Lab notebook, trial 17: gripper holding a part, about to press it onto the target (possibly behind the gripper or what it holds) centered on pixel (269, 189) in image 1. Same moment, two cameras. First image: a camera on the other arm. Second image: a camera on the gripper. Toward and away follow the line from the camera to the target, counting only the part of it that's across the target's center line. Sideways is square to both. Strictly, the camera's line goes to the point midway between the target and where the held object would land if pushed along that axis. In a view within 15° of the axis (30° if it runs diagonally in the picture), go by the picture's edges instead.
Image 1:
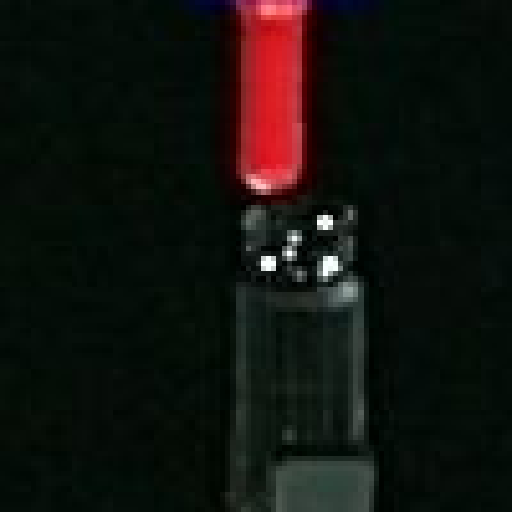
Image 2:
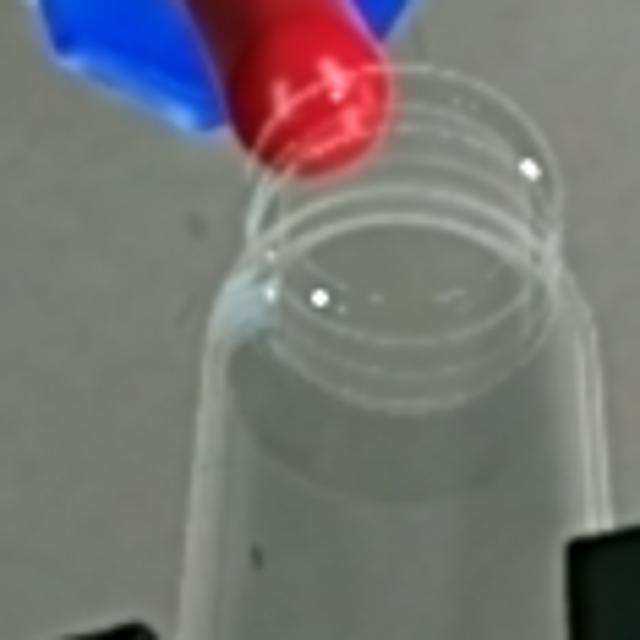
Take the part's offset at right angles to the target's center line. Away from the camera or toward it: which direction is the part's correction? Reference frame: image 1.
Away from the camera.

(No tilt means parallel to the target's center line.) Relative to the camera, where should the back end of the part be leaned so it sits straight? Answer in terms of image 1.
Toward the camera

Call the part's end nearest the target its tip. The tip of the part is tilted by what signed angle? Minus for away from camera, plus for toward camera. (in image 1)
+16.6°

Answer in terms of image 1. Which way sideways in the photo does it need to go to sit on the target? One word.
left

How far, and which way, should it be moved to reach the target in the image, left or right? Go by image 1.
6 mm left

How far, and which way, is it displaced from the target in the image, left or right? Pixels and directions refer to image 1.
6 mm right
